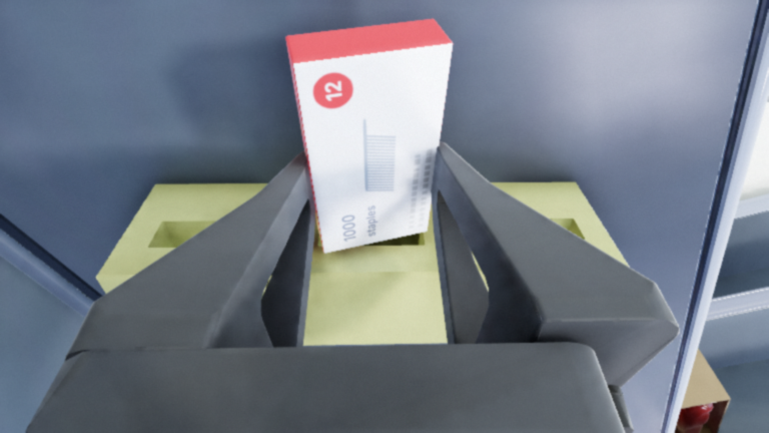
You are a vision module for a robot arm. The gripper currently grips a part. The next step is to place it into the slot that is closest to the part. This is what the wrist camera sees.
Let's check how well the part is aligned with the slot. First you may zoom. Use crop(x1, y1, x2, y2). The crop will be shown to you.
crop(240, 0, 590, 350)
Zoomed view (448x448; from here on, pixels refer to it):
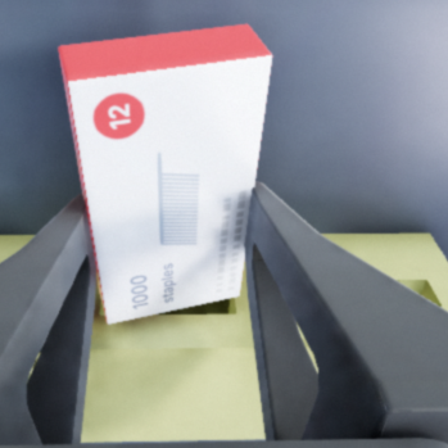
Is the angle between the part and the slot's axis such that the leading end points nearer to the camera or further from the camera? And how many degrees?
8.5° further
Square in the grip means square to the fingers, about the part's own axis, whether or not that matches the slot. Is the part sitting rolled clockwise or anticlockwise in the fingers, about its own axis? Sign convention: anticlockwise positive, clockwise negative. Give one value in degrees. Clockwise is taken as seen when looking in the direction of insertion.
+14.2
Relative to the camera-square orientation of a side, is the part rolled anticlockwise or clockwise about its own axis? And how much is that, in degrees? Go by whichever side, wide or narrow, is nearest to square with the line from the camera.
13.7° anticlockwise
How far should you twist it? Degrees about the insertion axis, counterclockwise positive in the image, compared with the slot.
-14.0
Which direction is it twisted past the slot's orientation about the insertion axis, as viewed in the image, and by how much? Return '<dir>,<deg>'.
counterclockwise,14.0
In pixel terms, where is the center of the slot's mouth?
(168,297)
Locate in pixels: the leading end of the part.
(168,292)
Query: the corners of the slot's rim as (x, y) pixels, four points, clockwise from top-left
(103,282), (232,281), (236,314), (99,315)
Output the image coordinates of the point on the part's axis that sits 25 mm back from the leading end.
(167,225)
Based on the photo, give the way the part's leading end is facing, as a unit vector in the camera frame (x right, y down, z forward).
[-0.01, 0.66, 0.75]
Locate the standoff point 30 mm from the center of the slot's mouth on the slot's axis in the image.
(167,205)
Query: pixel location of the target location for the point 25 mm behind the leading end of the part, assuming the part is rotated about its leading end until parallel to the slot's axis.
(168,215)
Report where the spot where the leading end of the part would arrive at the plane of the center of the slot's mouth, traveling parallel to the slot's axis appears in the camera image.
(168,302)
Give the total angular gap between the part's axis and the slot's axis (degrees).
8.5
